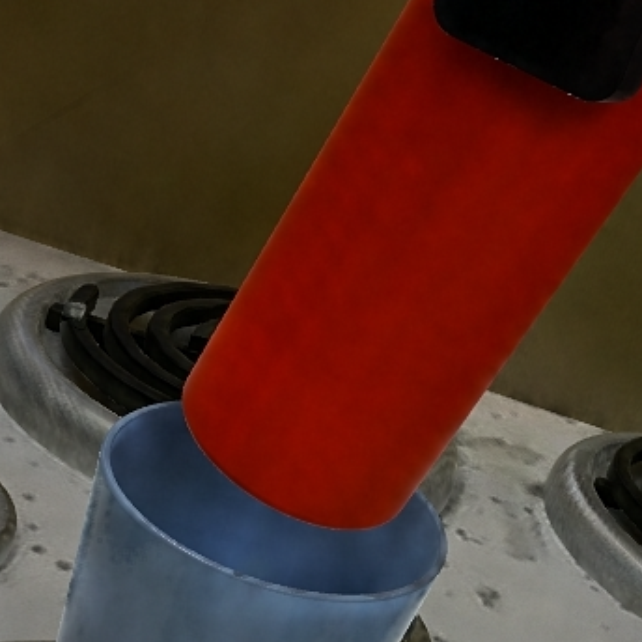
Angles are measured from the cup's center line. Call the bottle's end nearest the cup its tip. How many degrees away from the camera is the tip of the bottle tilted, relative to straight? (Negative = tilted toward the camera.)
5°
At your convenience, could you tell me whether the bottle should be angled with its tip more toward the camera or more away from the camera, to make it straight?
Toward
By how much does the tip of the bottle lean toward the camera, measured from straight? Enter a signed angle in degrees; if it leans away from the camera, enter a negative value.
-5°
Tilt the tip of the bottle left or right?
Right
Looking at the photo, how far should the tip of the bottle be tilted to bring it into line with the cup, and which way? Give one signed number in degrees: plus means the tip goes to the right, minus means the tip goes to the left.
11°
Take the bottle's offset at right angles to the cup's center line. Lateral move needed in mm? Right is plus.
1 mm
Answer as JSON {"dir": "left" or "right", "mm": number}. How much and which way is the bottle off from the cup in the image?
{"dir": "left", "mm": 1}
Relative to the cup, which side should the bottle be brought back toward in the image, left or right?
Right
